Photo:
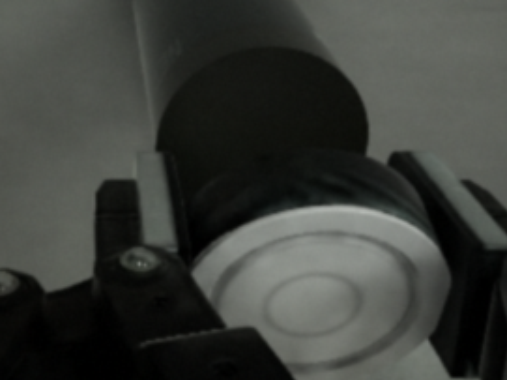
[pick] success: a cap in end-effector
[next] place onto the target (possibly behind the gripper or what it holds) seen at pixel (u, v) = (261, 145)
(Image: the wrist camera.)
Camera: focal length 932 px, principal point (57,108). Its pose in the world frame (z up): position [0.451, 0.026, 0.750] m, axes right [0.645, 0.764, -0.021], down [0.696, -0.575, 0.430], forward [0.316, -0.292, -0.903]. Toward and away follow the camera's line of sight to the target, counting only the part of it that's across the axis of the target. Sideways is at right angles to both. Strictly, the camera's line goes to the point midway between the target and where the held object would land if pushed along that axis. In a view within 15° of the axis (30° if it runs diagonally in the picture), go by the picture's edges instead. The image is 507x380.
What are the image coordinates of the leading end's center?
(296,244)

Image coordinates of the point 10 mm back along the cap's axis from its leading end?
(308,292)

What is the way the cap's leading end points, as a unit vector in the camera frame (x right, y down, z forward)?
[0.02, -0.61, 0.79]

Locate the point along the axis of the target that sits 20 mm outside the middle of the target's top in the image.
(282,199)

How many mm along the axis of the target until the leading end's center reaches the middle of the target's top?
31.0 mm

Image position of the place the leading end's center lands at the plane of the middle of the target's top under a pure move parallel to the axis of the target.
(262,152)

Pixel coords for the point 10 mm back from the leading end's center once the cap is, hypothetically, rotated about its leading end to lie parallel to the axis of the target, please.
(310,281)

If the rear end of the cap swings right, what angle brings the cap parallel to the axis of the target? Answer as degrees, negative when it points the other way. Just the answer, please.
4.9

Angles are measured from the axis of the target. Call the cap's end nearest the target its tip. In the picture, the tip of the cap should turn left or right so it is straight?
left

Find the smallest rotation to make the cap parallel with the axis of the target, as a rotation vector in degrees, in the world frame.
[-8, -9, 0]

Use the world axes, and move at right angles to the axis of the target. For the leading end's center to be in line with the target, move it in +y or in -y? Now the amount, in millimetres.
0.8 mm +y

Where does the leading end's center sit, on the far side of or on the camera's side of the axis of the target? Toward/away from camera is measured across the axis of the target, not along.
Far side

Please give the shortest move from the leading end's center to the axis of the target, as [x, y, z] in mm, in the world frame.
[-1.5, 0.8, 0.0]

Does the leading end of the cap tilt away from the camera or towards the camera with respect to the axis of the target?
Towards

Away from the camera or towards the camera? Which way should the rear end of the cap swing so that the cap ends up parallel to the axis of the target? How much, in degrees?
11.3° towards

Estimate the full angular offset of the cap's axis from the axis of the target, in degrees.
12.3
